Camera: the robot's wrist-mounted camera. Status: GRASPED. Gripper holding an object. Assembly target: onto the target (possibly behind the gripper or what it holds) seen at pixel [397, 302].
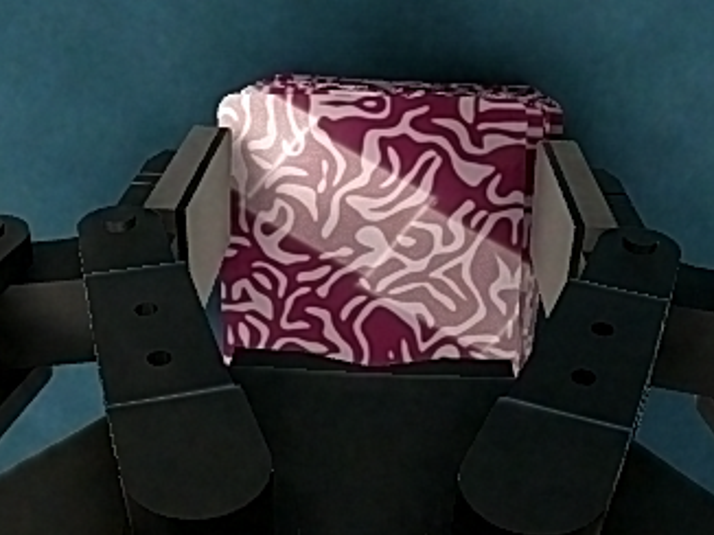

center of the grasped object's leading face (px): (383, 312)
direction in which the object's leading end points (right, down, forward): [0.02, -0.09, 1.00]
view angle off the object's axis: 19°
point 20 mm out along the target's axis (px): (396, 349)
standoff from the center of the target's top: 0.6 cm
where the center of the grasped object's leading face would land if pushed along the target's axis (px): (384, 299)
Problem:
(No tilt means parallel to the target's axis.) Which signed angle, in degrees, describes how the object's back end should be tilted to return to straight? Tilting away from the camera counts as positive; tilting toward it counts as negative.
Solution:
+7°
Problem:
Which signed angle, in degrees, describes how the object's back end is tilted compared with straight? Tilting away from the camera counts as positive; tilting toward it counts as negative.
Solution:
-7°
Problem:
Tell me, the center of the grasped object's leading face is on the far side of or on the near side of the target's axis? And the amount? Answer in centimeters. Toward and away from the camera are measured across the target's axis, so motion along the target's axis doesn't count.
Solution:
near side, 0.1 cm
